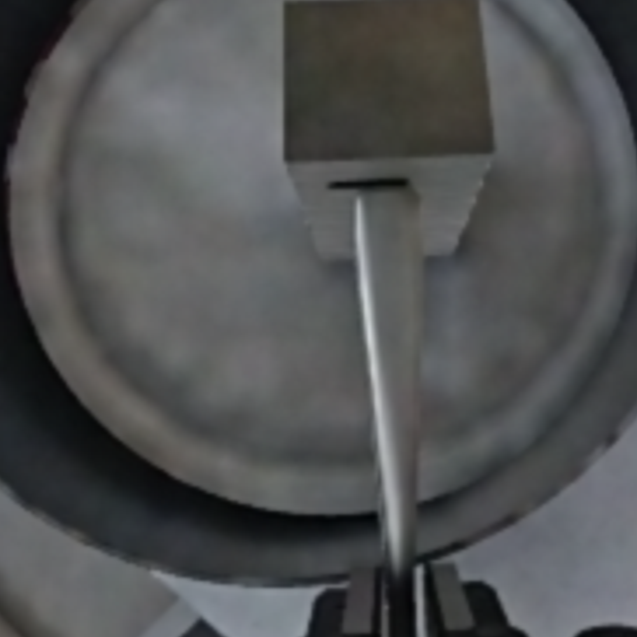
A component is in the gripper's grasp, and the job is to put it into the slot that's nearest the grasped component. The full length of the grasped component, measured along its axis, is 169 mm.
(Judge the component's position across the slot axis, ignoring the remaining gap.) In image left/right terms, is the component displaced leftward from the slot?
No
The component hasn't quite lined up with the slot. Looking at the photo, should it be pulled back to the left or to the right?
It should be pulled back to the left.
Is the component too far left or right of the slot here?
right
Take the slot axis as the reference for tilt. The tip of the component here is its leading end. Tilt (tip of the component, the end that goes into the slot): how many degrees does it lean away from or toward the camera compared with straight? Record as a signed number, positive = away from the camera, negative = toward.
-7.9°
